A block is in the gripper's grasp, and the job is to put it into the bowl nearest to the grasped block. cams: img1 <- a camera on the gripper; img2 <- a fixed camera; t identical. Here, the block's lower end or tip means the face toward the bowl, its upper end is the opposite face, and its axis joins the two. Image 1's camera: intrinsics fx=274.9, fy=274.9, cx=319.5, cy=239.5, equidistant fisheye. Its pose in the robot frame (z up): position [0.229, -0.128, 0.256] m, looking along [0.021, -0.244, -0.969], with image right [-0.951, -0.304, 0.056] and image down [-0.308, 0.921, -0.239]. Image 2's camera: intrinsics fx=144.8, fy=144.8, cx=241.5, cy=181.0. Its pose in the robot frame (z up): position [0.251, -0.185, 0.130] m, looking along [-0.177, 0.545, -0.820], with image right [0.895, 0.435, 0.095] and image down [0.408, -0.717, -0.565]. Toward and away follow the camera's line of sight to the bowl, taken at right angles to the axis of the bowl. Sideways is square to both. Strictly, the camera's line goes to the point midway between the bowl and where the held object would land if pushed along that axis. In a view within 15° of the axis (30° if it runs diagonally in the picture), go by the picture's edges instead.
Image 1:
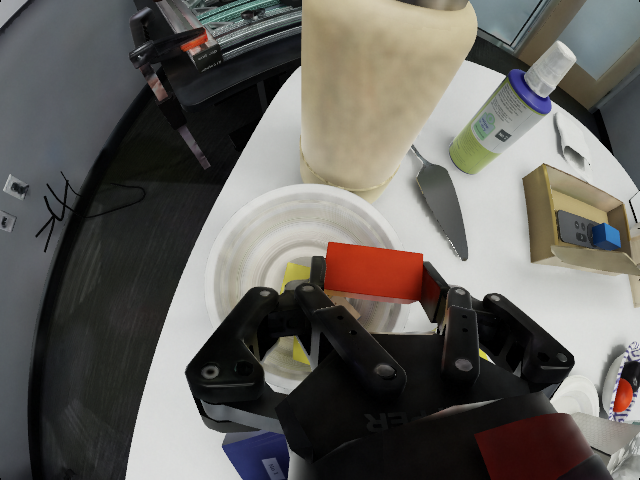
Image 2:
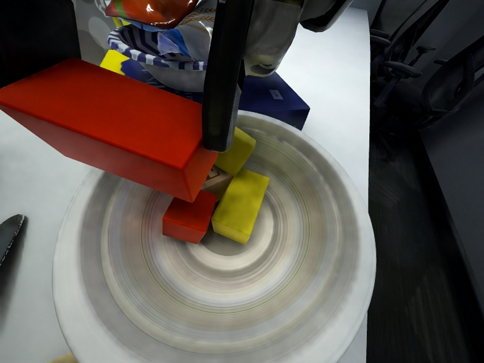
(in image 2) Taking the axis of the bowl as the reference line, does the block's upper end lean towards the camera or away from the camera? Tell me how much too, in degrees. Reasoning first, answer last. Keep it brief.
If it were straight, the block would be seen about 49° from end-on
It's seen about 42° from end-on
Its upper end leans 49 - 42 = 7° towards the camera, so its lower end points away from the camera
Answer: 7° towards
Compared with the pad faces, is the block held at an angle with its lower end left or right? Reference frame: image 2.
left
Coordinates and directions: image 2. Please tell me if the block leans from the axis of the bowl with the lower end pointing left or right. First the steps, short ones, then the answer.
Lower end at [149, 156]
20 mm back along its center line: [128, 121]
If it were straight, that would be at [126, 117]
The difference has a component of 2.1 px right
At about 3.17 px/mm, that's 2.1 / 3.17 = 0.7 mm
Its upper end leans asin(0.7 / 20) = 2° that way, so its lower end points left
Answer: left
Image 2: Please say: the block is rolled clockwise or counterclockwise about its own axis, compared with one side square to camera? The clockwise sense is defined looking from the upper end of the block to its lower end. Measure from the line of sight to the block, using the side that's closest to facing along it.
counterclockwise
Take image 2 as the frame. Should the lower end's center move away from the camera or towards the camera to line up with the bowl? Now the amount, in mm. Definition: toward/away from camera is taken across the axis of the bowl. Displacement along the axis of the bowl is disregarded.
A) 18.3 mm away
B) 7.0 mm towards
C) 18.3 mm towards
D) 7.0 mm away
C
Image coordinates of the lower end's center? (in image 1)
[368, 278]
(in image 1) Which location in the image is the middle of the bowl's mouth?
[309, 283]
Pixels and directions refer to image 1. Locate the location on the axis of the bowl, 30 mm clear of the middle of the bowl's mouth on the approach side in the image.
[309, 279]
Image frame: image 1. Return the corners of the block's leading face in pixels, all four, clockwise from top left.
[328, 252], [411, 263], [409, 304], [322, 294]
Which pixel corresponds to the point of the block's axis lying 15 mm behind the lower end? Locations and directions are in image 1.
[372, 274]
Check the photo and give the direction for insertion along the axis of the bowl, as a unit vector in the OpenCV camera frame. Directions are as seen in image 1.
[-0.06, 0.24, 0.97]
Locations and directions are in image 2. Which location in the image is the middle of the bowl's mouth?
[231, 183]
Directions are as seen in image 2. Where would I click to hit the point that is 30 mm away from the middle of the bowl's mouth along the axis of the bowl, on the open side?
[233, 142]
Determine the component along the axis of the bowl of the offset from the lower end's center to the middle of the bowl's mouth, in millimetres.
14.6
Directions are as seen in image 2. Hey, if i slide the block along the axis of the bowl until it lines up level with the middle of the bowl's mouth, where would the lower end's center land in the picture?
[160, 174]
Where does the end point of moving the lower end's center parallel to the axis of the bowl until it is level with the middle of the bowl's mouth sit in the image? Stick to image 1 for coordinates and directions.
[364, 281]
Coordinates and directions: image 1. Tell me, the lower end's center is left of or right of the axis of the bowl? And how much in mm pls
39.8 mm right
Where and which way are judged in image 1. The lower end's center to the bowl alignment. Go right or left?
left
